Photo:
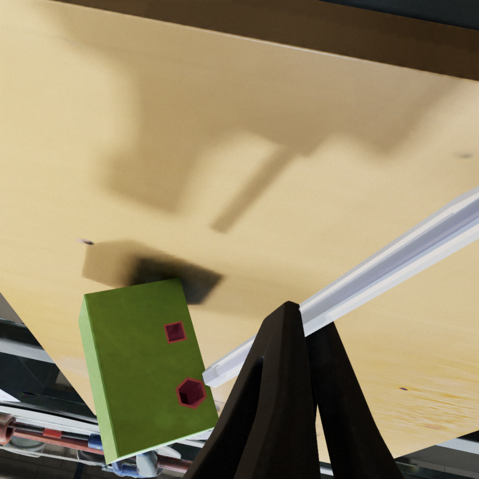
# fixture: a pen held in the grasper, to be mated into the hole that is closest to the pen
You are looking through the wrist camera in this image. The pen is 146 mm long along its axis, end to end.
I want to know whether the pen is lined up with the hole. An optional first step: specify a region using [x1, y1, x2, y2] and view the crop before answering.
[150, 310, 270, 430]
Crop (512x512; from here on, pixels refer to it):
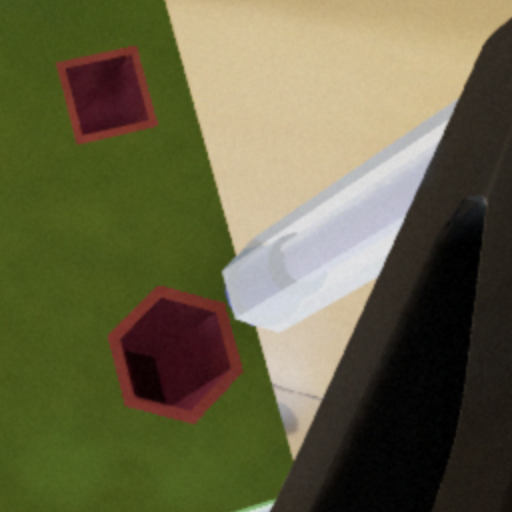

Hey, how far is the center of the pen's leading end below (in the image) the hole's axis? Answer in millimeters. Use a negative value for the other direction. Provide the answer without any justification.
1.4

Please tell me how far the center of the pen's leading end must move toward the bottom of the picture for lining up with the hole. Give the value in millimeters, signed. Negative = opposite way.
-1.4

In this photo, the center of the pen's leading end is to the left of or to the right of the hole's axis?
left

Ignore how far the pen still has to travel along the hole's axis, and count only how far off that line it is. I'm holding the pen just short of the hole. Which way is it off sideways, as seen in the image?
Left.

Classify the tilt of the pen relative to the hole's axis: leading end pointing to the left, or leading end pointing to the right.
left
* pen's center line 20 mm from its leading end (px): [351, 237]
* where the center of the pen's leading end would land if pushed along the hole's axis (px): [157, 367]

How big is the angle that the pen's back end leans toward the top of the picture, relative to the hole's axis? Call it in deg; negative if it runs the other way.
1

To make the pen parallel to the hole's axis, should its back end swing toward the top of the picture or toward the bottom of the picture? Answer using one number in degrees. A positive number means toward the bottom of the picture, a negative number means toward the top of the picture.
1
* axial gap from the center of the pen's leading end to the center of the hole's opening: 36.1 mm
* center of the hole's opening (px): [175, 353]
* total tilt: 4°
